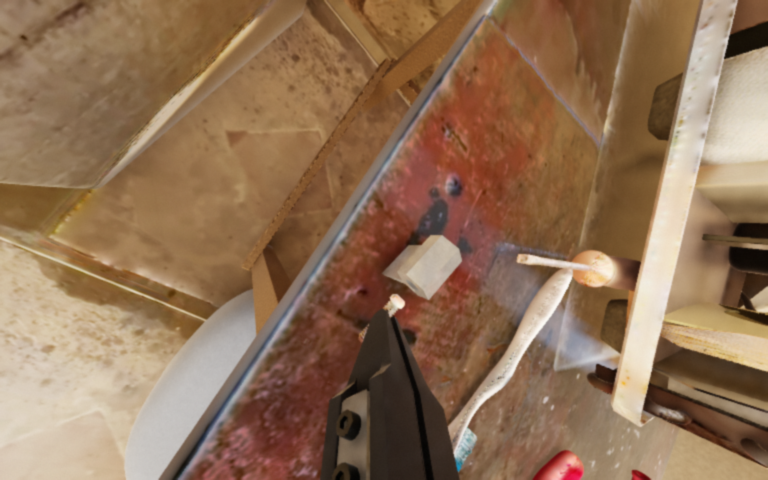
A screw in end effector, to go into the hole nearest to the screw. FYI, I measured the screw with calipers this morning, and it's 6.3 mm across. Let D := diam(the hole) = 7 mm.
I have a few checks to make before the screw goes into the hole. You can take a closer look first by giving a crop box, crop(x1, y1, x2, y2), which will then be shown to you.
crop(340, 270, 460, 390)
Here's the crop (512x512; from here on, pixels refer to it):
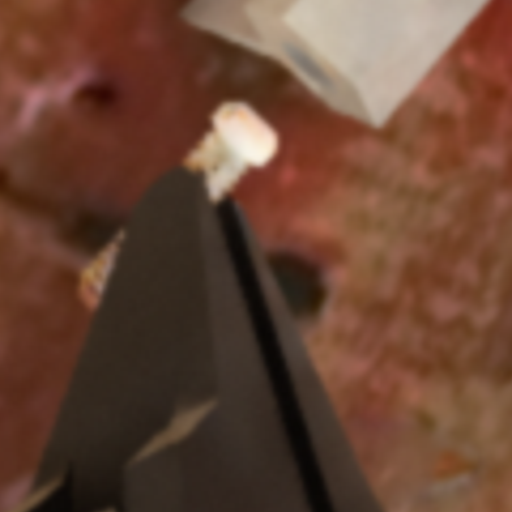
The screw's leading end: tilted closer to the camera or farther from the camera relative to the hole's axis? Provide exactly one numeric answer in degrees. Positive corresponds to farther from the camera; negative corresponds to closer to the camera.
-16
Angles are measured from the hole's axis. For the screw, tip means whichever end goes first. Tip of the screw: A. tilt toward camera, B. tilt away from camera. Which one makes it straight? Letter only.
B
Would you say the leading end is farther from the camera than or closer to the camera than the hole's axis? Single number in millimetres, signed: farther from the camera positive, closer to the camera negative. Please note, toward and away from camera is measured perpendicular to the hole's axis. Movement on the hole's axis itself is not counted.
-2.5
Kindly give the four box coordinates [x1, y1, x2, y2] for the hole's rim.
[281, 41, 336, 91]
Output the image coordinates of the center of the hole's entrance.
[308, 66]
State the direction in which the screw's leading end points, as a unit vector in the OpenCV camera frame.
[0.67, -0.75, -0.01]
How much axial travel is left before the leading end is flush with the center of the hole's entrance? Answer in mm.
7.4 mm
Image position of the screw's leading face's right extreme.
[283, 141]
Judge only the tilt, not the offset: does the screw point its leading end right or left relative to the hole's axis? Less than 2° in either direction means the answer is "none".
none
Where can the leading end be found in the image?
[258, 117]
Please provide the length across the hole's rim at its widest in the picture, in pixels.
73
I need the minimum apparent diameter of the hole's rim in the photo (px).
15
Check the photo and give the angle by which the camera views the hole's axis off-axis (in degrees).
78
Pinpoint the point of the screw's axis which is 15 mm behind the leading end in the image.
[152, 235]
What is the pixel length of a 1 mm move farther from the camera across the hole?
2.2
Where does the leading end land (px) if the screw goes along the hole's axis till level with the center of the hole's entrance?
[310, 60]
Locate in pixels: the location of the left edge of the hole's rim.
[281, 41]
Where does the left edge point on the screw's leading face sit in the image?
[233, 94]
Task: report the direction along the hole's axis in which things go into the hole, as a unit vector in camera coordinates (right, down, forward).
[0.68, -0.68, 0.26]
